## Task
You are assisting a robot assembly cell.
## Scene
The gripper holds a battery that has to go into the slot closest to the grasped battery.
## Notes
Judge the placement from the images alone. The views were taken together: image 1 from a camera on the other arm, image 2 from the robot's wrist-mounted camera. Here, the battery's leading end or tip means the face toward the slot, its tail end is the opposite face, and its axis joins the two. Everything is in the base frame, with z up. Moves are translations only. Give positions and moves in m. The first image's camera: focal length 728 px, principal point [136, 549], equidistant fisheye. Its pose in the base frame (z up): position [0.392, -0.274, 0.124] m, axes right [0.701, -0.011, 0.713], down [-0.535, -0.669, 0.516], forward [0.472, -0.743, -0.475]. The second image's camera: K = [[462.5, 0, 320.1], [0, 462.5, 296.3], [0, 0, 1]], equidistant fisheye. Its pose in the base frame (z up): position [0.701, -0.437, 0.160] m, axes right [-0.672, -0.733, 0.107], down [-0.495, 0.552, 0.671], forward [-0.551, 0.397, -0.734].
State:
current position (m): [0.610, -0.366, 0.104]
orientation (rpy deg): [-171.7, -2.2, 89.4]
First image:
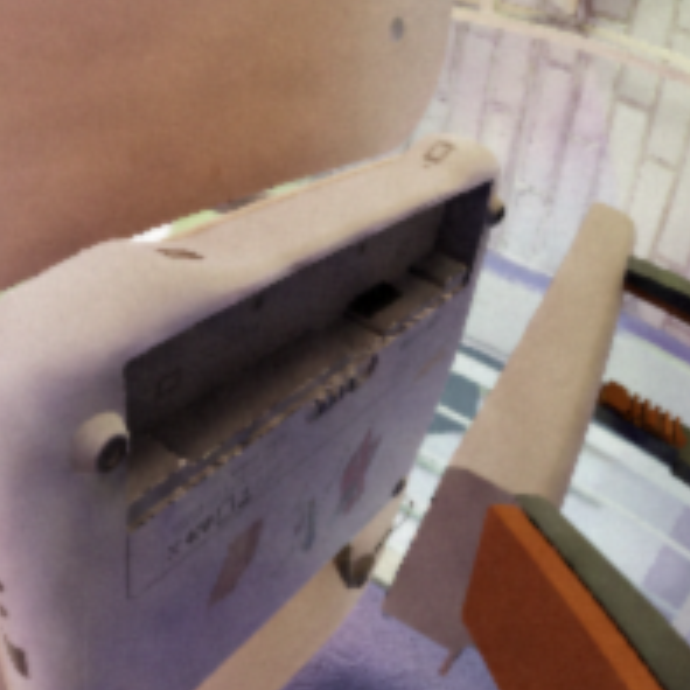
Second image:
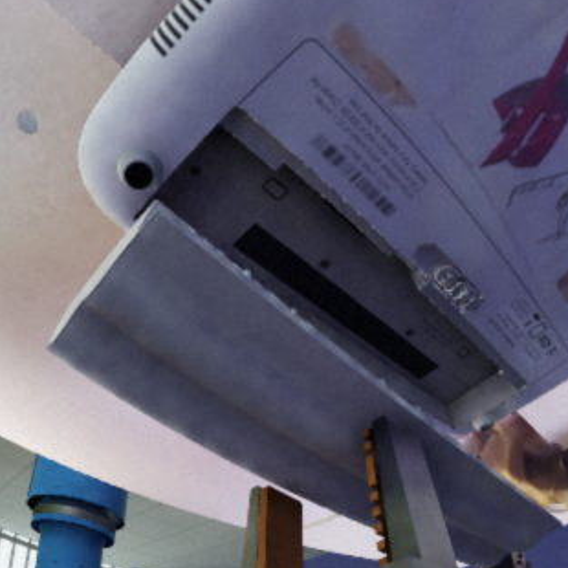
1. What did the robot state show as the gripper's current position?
[0.610, -0.366, 0.104]
